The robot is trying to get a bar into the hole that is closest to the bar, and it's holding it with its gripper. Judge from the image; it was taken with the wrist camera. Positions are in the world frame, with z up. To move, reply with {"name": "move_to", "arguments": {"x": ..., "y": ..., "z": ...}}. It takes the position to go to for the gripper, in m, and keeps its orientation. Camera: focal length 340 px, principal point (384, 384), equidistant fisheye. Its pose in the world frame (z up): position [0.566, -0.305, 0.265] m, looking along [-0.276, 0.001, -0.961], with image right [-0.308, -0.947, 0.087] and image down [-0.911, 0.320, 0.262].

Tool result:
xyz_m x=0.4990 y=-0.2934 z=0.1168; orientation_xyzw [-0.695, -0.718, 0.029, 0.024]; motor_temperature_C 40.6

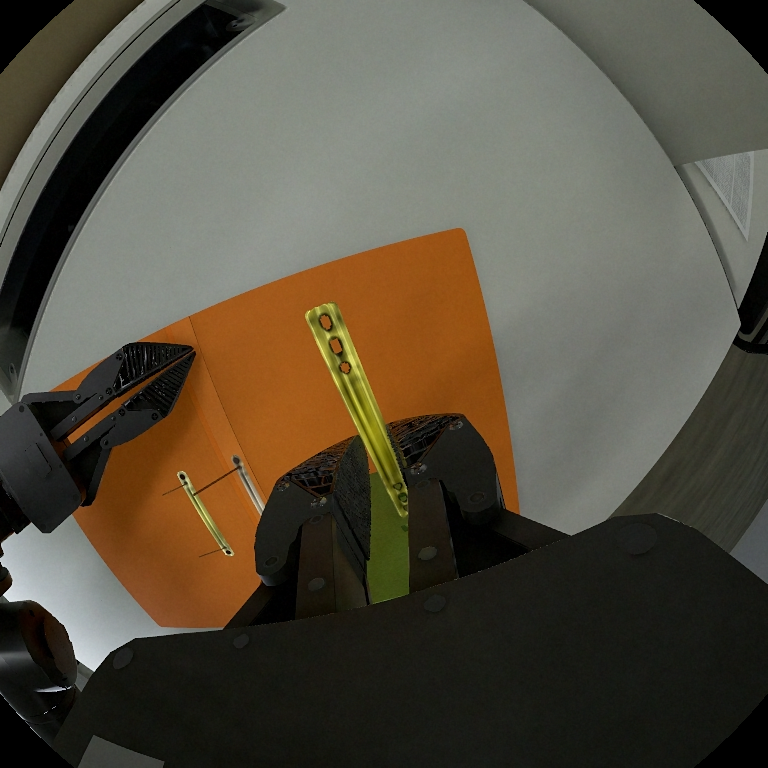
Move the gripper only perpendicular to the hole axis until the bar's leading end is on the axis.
{"name": "move_to", "arguments": {"x": 0.4990, "y": -0.2942, "z": 0.1192}}

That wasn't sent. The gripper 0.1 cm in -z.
{"name": "move_to", "arguments": {"x": 0.4990, "y": -0.2934, "z": 0.1158}}
